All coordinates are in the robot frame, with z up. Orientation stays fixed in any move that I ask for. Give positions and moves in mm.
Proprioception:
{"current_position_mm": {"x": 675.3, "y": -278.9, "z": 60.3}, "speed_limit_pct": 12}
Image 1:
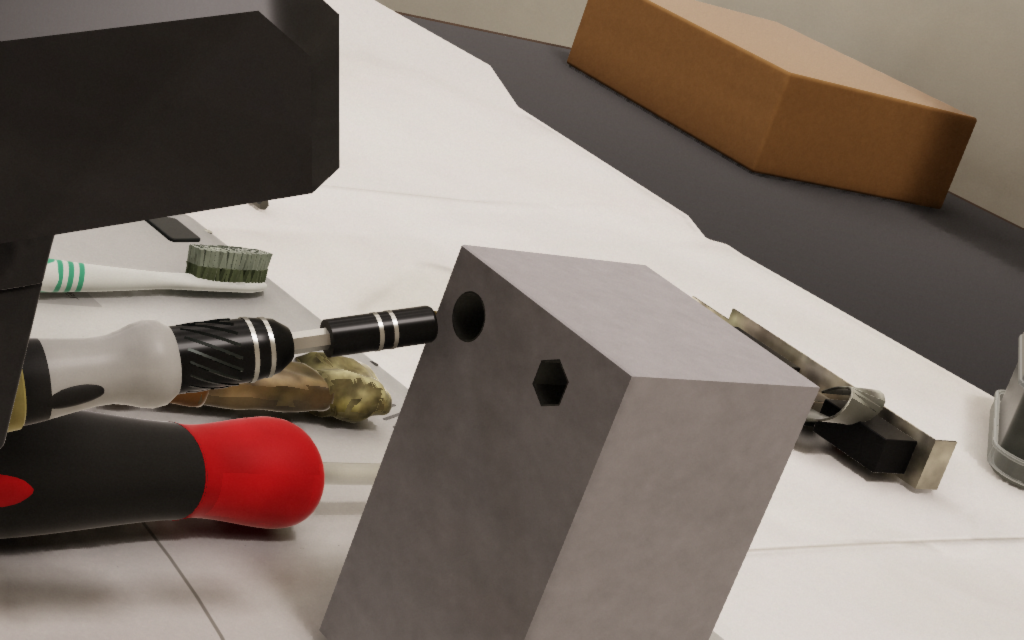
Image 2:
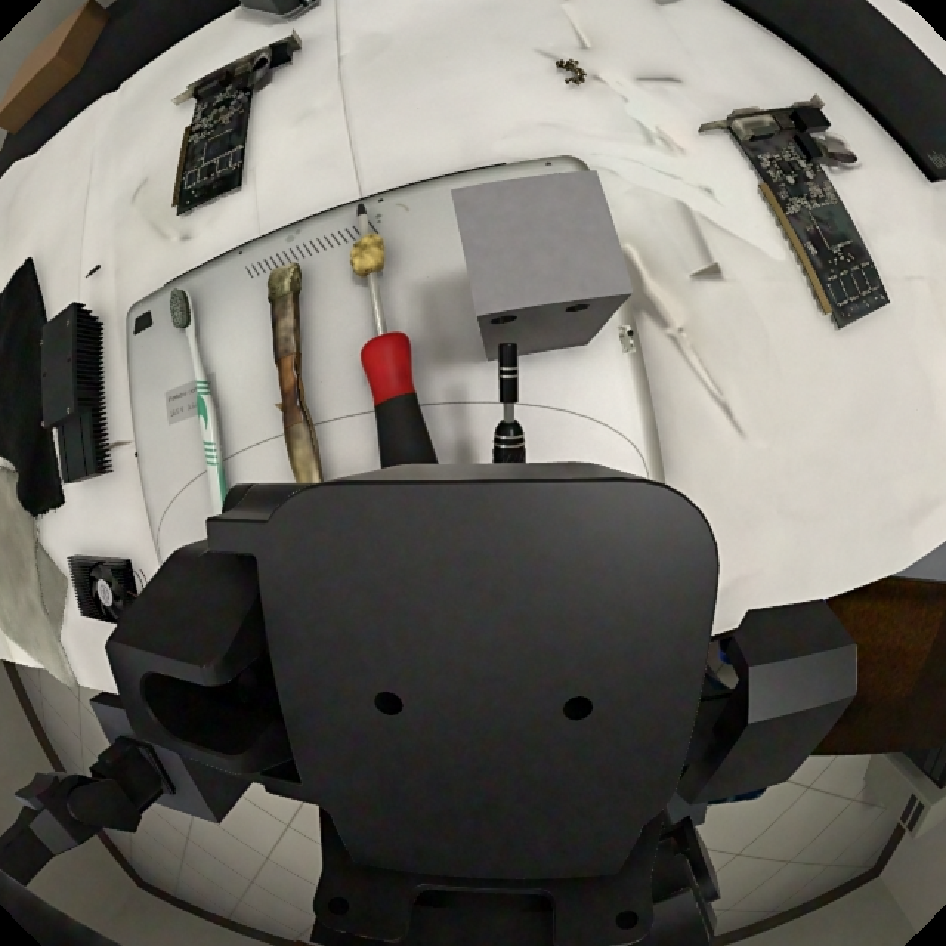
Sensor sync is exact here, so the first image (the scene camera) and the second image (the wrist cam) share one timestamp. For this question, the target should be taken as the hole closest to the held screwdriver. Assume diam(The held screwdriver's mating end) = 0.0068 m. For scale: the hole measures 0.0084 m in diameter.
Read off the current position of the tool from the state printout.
{"x": 675.3, "y": -278.9, "z": 60.3}

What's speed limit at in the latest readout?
12%
